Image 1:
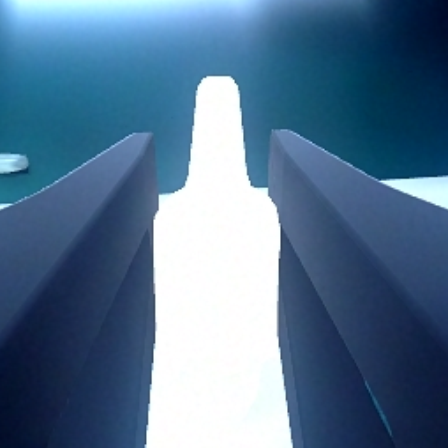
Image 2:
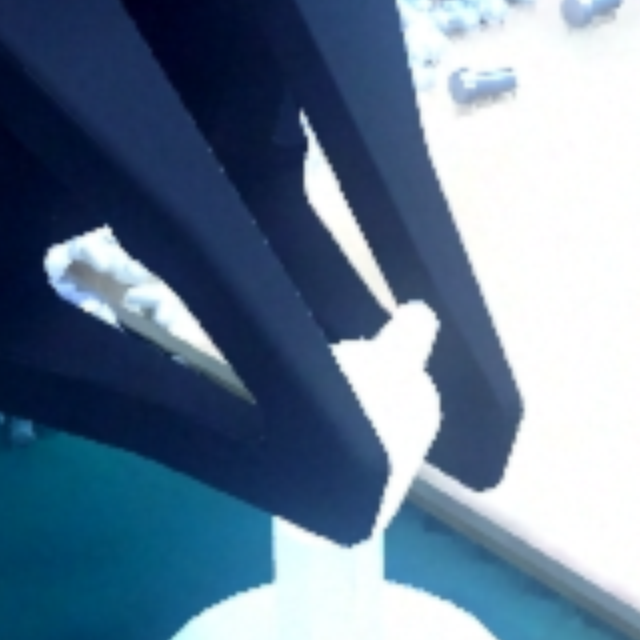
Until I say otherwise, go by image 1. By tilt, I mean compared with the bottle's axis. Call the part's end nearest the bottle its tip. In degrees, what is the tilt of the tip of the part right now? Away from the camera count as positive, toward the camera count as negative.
-31°

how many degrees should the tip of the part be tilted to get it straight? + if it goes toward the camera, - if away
-31°

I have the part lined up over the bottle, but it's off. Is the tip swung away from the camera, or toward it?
Toward the camera.

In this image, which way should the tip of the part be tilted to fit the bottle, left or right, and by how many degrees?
Left, 3 degrees

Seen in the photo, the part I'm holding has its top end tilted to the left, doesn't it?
Yes
